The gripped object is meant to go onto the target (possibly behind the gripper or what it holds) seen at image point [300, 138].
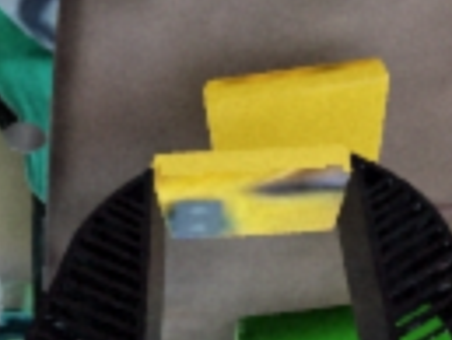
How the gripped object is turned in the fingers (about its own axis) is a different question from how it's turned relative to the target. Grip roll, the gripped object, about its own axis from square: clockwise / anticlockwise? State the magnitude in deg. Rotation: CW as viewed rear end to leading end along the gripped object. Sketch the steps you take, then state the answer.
Across its leading end, its midline runs from (161,186) to (339,176)
Square in the fingers, that would run from (161,186) to (339,176)
So it's rolled about 0°
Answer: 0°
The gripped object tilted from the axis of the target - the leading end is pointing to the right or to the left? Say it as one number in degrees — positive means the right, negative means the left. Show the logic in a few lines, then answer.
Leading end at (250,181)
10 mm back along its center line: (253,223)
If it were straight, that would be at (257,219)
The difference has a component of 4.5 px to the left
At about 4.66 px/mm, that's 4.5 / 4.66 = 1.0 mm
Its rear end leans asin(1.0 / 10) = 6° that way, so its leading end points to the right
Answer: 6
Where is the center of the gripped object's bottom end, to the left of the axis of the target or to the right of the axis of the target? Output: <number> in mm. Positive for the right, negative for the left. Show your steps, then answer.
Leading end at (250,181), target at (300,138)
Gap along the axis ≈ 7.3 mm
Pushed straight on, it lands at (246,156)
Its miss has a component of 56.8 px to the left
Scale that way ≈ 4.38 px/mm
Offset = 56.8 / 4.38 = 13.0 mm
Answer: -13.0
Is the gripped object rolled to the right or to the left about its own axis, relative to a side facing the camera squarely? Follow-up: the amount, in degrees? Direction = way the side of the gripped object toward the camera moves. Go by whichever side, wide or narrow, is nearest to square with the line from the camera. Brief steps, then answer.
Across its leading end, its midline runs from (161,186) to (339,176)
Square to the camera, that would run from (161,187) to (339,175)
So it's rolled about 2° to the right
Answer: 2° right
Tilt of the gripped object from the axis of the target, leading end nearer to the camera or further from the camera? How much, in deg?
9° nearer
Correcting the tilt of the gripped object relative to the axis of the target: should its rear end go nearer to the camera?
Yes
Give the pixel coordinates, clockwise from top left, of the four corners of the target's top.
(205,102), (391,76), (378,166), (220,191)
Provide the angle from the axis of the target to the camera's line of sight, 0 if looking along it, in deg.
51
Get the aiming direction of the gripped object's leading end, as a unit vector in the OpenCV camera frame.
[-0.06, -0.82, 0.57]
